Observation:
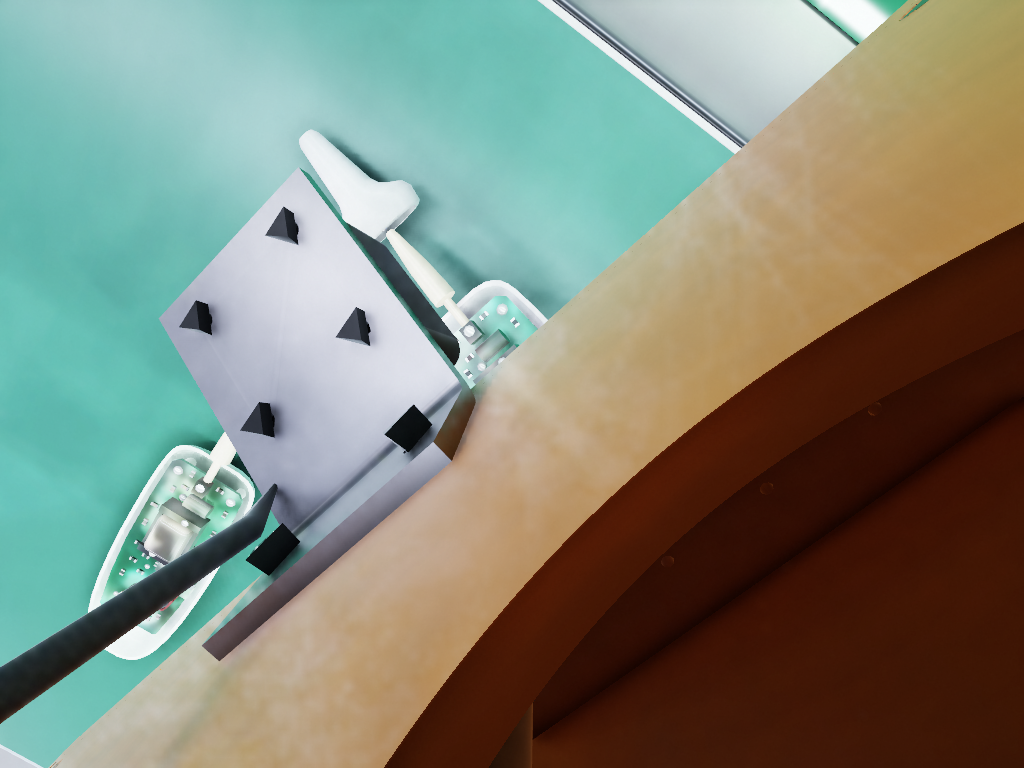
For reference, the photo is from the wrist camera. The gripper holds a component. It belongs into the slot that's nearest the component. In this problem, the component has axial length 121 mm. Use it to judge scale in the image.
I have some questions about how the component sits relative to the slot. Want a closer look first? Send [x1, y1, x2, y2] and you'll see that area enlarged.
[300, 170, 460, 330]
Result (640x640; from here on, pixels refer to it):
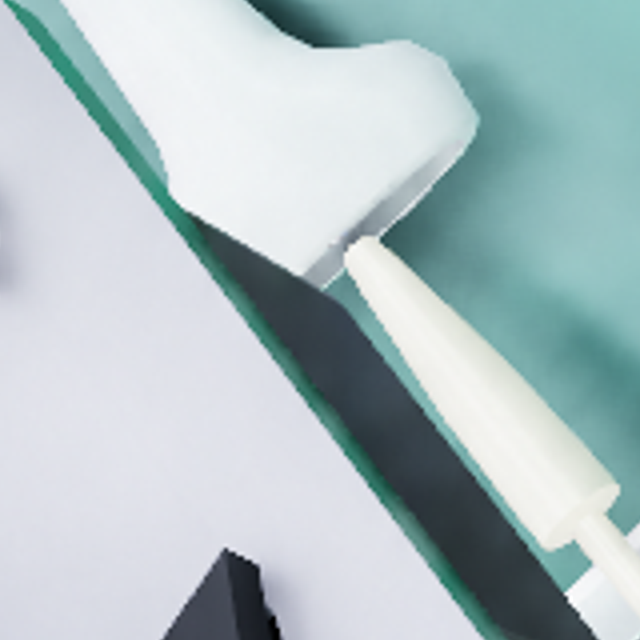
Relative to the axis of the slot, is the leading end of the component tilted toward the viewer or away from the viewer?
away
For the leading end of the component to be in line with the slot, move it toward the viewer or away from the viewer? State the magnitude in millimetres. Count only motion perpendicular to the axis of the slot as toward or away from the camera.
10 mm away
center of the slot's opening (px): [353, 242]
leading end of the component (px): [359, 250]
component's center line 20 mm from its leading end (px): [540, 467]
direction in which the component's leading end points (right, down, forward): [-0.64, -0.77, 0.07]
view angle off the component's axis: 67°
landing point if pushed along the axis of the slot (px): [335, 222]
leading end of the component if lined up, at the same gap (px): [376, 267]
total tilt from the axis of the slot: 13°
